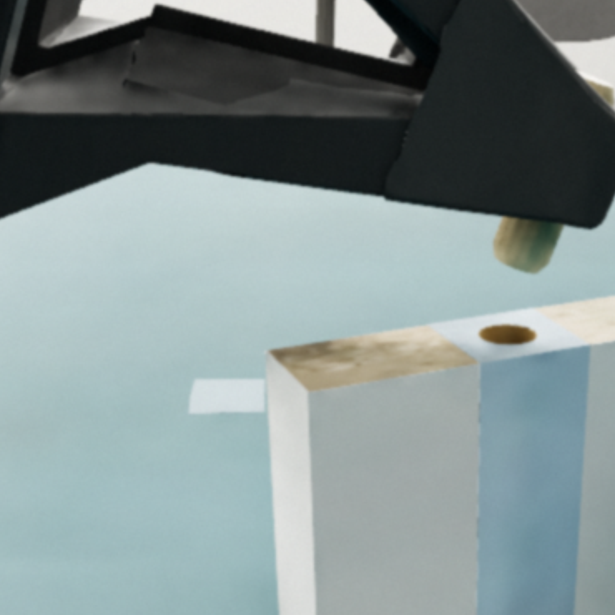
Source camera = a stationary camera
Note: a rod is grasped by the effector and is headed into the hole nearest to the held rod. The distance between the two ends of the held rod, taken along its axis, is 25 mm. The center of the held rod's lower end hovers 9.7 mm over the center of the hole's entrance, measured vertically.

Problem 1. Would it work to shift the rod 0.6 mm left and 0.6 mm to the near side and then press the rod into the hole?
No. Swing the rod's rear end 18 degrees left and 3 degrees to the near side, pivoting on its lower end. Then make that move, and push it straight in.
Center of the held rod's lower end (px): (516, 263)
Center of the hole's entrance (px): (507, 334)
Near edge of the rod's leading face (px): (516, 271)
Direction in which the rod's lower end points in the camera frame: [-0.32, 0.82, 0.47]
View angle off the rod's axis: 77 degrees
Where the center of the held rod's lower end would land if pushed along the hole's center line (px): (512, 333)
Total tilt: 18 degrees
